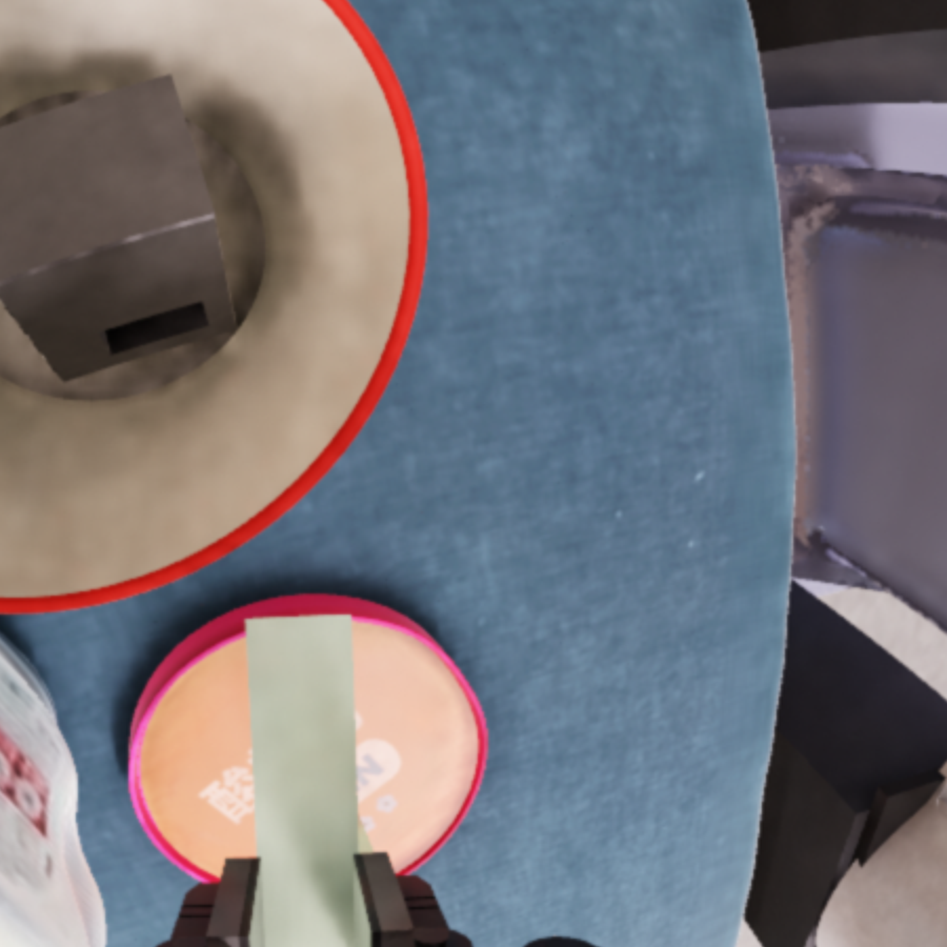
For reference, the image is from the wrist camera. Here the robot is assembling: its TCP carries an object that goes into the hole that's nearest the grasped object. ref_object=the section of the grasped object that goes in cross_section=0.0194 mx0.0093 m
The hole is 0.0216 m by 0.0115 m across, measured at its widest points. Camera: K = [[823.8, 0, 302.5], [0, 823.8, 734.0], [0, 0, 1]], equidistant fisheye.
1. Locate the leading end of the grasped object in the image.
(298, 616)

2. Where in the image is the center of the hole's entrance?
(155, 328)

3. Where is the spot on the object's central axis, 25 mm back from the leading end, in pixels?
(304, 747)

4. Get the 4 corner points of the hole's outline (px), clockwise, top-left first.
(98, 332), (202, 301), (209, 325), (110, 355)

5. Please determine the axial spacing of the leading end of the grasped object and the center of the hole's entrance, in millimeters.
66.2

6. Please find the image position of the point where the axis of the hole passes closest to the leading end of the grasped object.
(236, 633)

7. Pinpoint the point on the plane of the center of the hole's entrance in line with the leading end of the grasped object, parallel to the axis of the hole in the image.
(212, 311)

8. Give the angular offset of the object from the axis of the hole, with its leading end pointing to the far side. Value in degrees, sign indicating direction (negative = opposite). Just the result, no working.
-7

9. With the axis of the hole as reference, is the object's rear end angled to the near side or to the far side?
Far side

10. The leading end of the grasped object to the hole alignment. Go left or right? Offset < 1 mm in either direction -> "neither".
Left

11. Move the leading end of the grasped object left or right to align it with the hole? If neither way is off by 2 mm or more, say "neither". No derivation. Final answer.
Left

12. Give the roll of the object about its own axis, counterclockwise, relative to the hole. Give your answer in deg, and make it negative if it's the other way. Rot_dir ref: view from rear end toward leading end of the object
2

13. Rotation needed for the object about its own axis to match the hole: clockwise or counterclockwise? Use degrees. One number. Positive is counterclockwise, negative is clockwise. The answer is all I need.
-2

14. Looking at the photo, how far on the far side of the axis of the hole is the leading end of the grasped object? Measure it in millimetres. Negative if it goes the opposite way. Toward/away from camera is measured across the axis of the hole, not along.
-0.7

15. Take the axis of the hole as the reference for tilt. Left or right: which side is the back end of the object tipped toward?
Left

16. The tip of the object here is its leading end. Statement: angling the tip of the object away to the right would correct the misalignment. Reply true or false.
false
